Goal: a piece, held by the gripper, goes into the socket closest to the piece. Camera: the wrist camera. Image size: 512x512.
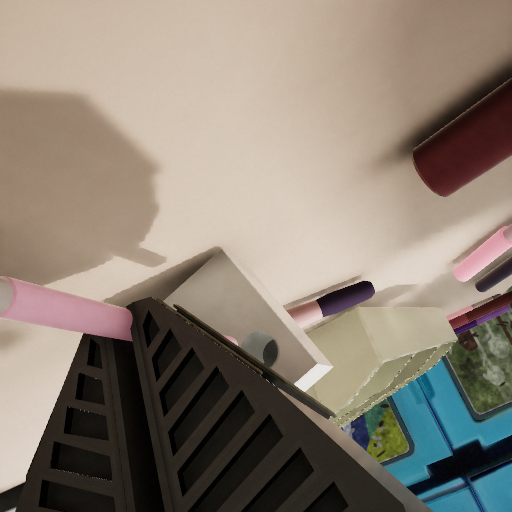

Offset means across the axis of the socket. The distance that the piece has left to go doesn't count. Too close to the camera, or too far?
Too far.

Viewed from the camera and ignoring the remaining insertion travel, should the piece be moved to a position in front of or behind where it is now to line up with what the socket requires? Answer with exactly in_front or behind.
in_front

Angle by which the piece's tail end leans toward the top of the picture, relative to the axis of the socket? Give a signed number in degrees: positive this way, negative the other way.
1

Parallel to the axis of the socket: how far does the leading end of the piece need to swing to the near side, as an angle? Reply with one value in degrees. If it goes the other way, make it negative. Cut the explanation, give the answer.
-6

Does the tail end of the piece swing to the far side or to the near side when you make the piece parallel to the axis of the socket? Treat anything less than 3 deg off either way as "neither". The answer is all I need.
near side
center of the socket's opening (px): (259, 351)
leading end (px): (229, 347)
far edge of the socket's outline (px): (240, 347)
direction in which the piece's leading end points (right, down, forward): [0.34, 0.24, 0.91]
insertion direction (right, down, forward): [0.25, 0.21, 0.95]

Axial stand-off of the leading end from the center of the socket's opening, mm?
Hard to tell from nearly end-on: about 0 to 12 mm. A side view would settle it.
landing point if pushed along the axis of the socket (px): (237, 348)
